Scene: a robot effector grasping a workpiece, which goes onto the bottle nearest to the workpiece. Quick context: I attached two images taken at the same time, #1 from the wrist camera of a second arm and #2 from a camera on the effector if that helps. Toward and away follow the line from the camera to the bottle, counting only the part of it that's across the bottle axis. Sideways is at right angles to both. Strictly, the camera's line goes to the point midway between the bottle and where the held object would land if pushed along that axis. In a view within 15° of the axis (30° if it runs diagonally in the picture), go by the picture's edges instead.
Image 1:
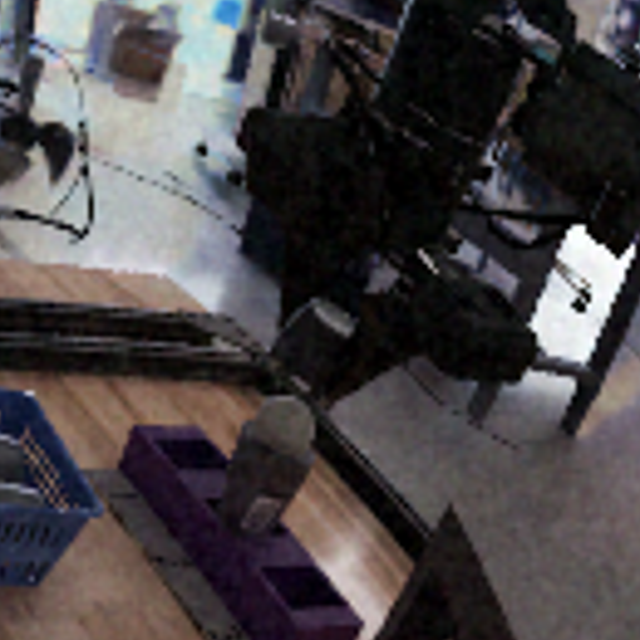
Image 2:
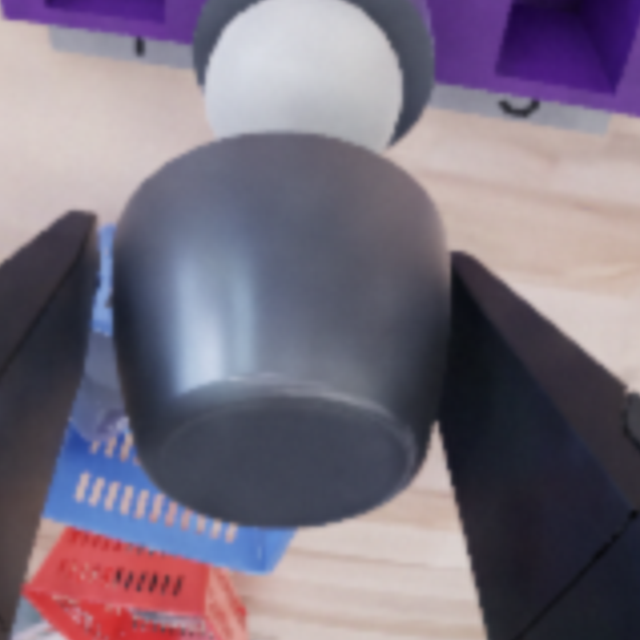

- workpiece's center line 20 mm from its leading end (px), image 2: [282, 388]
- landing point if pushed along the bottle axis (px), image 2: [302, 163]
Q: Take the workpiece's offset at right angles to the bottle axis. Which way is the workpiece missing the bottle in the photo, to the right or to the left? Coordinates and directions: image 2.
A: It's missing it to the right.
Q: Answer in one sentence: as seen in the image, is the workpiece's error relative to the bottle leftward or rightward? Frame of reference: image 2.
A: Its error is rightward.
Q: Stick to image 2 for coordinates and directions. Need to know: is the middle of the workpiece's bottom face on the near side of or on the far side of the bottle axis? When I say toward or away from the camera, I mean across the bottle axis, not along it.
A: far side
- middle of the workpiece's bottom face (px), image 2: [280, 268]
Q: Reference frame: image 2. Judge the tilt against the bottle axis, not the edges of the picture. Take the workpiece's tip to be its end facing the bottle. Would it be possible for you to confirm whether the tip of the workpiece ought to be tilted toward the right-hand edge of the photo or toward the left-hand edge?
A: It ought to be tilted toward the right-hand edge.
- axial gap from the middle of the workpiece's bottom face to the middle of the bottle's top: 23 mm
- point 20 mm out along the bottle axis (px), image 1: [308, 368]
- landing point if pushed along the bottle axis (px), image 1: [295, 403]
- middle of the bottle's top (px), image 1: [295, 400]
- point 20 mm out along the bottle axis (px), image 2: [268, 235]
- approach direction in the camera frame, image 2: [0.12, -0.57, 0.81]
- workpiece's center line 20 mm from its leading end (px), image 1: [326, 335]
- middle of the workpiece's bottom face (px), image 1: [310, 365]
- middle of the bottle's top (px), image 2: [288, 148]
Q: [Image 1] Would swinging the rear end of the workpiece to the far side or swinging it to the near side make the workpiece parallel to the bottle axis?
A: far side
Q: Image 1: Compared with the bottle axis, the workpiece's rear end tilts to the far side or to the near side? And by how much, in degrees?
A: 5 degrees to the near side
